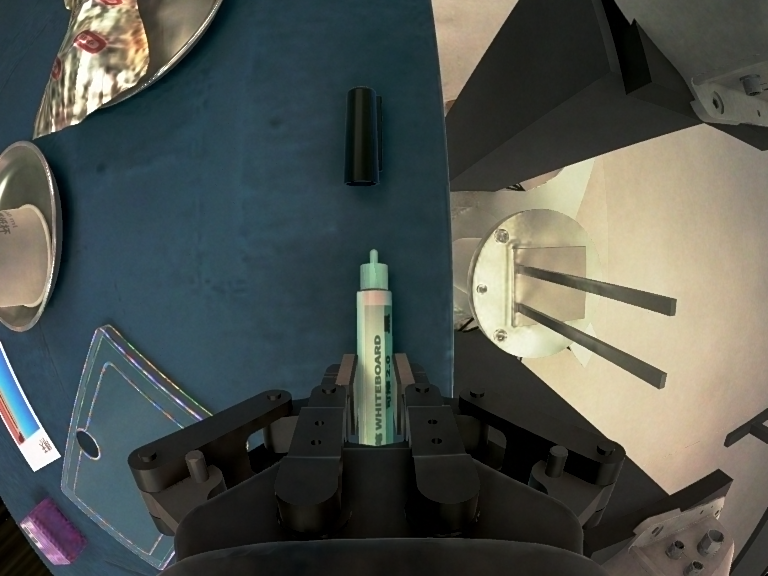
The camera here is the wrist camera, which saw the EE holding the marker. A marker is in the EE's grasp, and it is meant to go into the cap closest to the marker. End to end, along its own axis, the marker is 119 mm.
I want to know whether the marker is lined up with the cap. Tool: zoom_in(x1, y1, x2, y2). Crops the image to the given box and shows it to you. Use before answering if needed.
zoom_in(250, 170, 450, 370)
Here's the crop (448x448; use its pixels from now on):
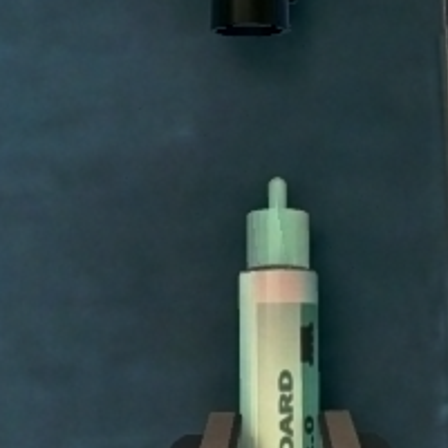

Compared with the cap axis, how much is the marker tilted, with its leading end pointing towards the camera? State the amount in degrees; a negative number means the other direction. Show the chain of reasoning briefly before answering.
If it were straight, the marker would be seen about 92° from end-on
It's seen about 76° from end-on
Its rear end leans 92 - 76 = 16° towards the camera, so its leading end points away from the camera
Answer: -16

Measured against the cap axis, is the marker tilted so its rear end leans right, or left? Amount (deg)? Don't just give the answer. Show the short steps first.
Leading end at (277, 177)
50 mm back along its center line: (280, 420)
If it were straight, that would be at (280, 407)
The difference has a component of 1.8 px left
At about 4.74 px/mm, that's 1.8 / 4.74 = 0.4 mm
Its rear end leans asin(0.4 / 50) = 0° that way
Answer: 0°
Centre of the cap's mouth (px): (249, 31)
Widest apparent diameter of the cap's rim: 68 px
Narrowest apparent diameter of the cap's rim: 11 px
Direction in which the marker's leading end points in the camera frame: [-0.01, -0.99, 0.12]
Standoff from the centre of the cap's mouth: 30.2 mm
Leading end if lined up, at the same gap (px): (250, 178)
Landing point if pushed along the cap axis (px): (275, 34)
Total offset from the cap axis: 7.0 mm
